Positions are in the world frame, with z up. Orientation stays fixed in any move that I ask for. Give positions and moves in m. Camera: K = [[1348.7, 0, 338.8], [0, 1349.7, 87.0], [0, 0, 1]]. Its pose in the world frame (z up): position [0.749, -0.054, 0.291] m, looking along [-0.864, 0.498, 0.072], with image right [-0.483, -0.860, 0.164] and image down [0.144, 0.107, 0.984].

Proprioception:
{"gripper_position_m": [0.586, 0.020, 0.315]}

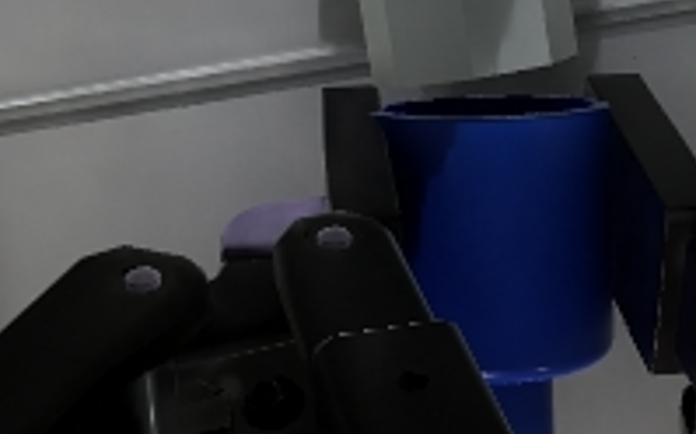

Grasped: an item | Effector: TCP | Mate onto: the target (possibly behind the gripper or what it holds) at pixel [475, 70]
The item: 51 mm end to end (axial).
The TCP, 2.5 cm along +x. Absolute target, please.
[0.611, 0.020, 0.315]
